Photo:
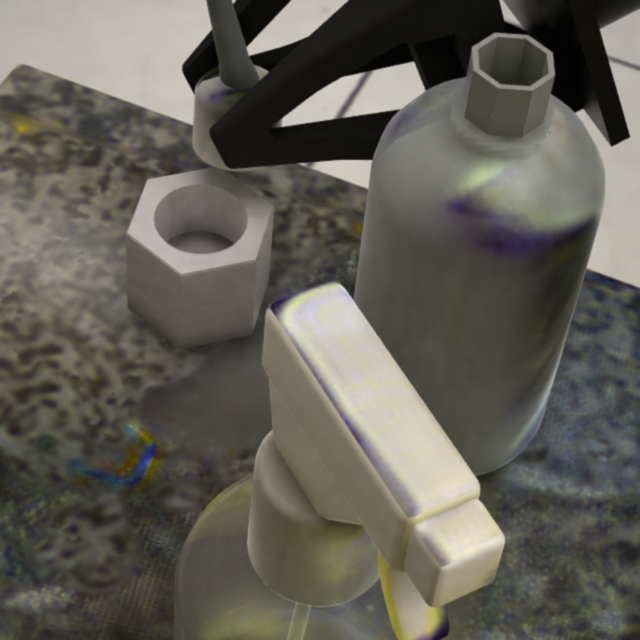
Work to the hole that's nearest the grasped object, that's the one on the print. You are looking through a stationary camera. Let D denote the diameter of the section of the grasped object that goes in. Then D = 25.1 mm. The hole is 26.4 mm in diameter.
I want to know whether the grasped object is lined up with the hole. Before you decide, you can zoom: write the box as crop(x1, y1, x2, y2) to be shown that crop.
crop(0, 0, 390, 390)
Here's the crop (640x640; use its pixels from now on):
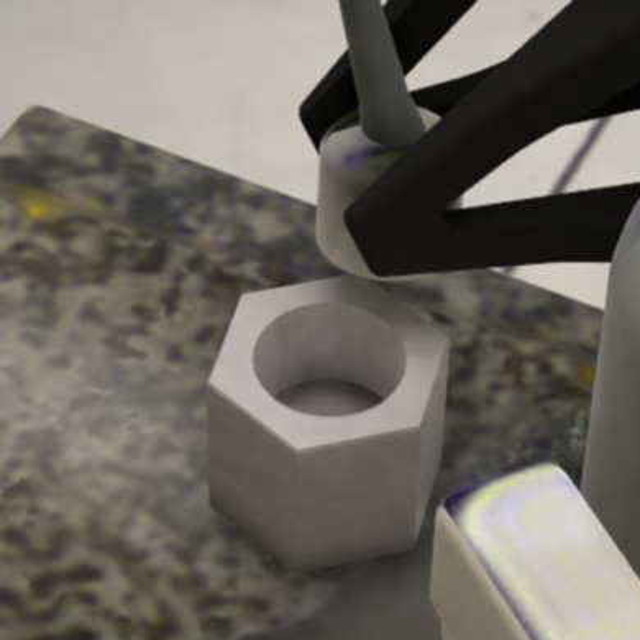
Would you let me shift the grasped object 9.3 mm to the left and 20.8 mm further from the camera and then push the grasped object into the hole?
No. That move goes the wrong way. Tilt the grasped object's top 9° nearer to the camera, pivoting on its lower end. Shift the grasped object 9.3 mm to the left and 20.8 mm nearer to the camera. Then push it straight in.
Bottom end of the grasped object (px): [387, 237]
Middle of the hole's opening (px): [329, 358]
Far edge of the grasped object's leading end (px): [388, 195]
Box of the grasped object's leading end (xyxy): [315, 195, 459, 280]
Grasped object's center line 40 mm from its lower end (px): [402, 41]
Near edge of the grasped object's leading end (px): [386, 281]
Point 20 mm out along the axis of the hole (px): [331, 278]
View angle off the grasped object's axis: 54°
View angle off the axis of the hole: 42°
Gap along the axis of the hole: 9.0 mm
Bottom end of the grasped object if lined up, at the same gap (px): [330, 323]
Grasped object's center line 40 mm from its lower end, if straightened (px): [395, 64]
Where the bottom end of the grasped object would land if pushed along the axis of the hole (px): [385, 273]
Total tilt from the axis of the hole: 9°
